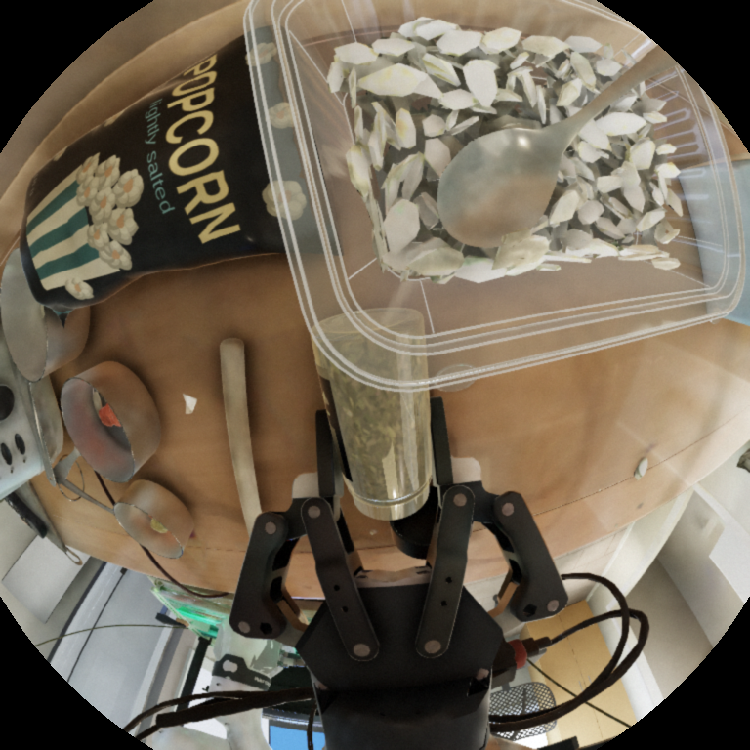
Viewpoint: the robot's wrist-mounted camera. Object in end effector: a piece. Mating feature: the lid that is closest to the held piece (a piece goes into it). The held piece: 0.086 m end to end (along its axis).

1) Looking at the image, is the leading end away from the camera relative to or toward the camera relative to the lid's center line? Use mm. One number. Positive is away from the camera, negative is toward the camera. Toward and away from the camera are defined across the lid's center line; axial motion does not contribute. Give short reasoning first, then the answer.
Leading end at (390, 491), lid at (431, 513)
Gap along the axis ≈ 16.1 mm
Pushed straight in, it lands at (393, 513)
Its miss has a component of 3.5 px away from the camera
Scale that way ≈ 1.33 px/mm
Offset = 3.5 / 1.33 = 2.6 mm
Answer: 2.6

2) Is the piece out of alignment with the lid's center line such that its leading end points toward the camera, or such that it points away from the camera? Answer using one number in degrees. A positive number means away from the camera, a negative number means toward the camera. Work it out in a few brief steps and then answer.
Leading end at (390, 491)
50 mm back along its center line: (378, 404)
If it were straight, that would be at (378, 401)
The difference has a component of 3.2 px toward the camera
At about 1.02 px/mm, that's 3.2 / 1.02 = 3.1 mm
Its rear end leans asin(3.1 / 50) = 4° that way, so its leading end points away from the camera
Answer: 4

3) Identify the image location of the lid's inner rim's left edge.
(391, 516)

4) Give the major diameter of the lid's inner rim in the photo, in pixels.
81 px

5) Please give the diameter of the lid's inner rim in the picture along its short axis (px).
57 px

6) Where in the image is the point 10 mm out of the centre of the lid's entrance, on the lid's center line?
(431, 499)

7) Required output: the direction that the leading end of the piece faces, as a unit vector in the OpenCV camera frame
[0.13, 0.91, 0.39]
